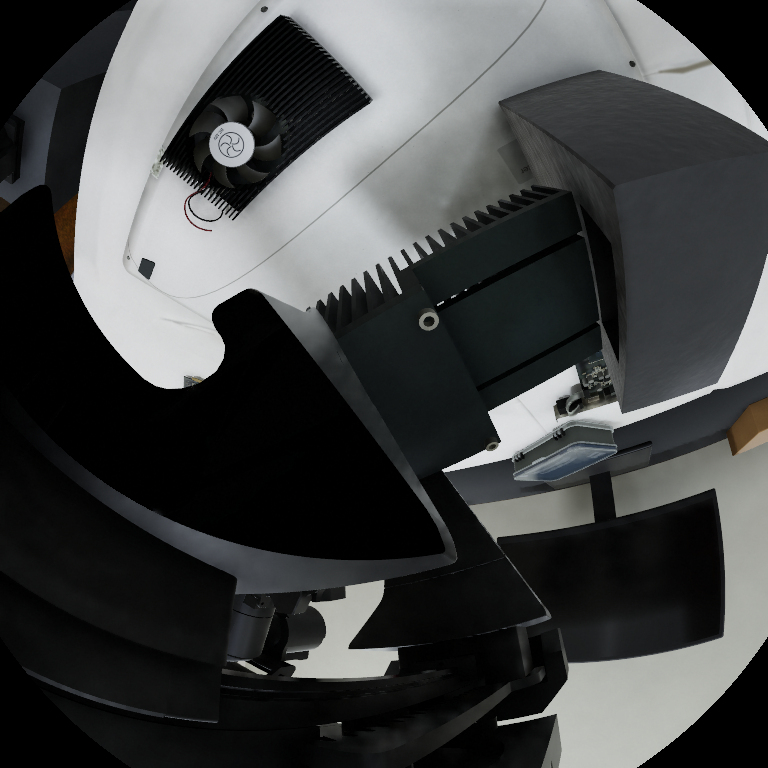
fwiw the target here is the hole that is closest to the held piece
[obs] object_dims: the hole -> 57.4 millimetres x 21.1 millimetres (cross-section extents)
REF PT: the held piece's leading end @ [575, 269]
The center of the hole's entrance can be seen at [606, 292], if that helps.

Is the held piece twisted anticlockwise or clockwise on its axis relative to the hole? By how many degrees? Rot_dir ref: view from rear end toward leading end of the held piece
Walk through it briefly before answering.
Across its leading end, its midline runs from [551, 187] to [587, 334]
Matched to the hole, that would run from [564, 192] to [577, 325]
So it's rolled about 13° anticlockwise
So: Anticlockwise, 13 degrees
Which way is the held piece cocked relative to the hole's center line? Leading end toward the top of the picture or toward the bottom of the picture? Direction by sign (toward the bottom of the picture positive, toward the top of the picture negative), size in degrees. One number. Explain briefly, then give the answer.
Leading end at [575, 269]
50 mm back along its center line: [443, 338]
If it were straight, that would be at [441, 317]
The difference has a component of 20.9 px toward the bottom of the picture
At about 2.99 px/mm, that's 20.9 / 2.99 = 7.0 mm
Its rear end leans asin(7.0 / 50) = 8° that way, so its leading end points toward the top of the picture
So: -8
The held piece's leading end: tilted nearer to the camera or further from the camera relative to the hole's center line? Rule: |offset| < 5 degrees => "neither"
Further
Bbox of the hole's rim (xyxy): [579, 202, 618, 364]
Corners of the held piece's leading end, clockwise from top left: [533, 184], [571, 191], [602, 348], [573, 322]
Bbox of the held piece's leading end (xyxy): [533, 184, 602, 348]
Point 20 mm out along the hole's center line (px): [552, 310]
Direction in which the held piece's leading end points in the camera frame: [0.86, -0.45, -0.24]
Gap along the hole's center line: 7.7 mm
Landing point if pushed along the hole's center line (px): [595, 262]
